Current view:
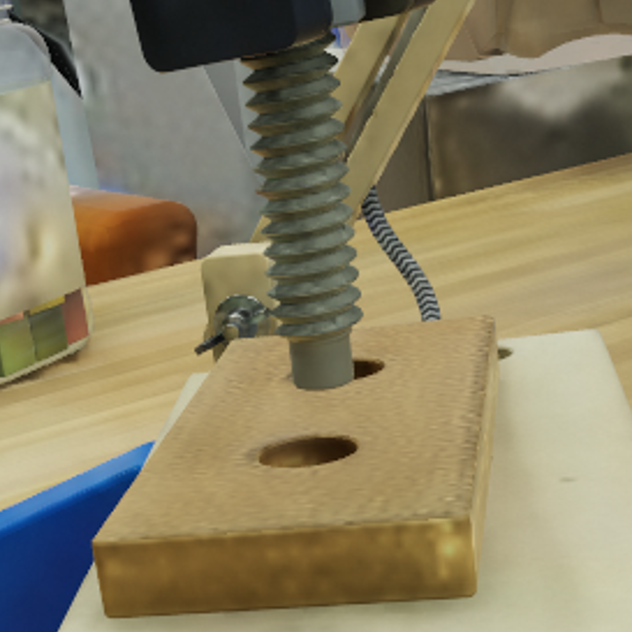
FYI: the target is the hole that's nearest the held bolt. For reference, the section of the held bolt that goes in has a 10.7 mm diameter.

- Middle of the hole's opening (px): [307, 450]
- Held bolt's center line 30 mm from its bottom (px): [296, 130]
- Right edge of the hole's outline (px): [357, 444]
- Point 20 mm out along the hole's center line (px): [287, 289]
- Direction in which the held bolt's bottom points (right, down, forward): [0.13, 0.92, 0.36]
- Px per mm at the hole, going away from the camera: 2.4
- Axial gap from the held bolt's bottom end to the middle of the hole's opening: 7.8 mm
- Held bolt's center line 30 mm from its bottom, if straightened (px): [292, 130]

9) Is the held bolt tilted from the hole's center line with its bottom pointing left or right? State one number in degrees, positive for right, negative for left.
-1

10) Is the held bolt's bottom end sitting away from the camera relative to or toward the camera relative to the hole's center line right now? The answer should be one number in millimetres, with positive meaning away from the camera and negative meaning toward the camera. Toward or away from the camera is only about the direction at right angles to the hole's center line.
0.9
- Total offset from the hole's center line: 3.1 mm
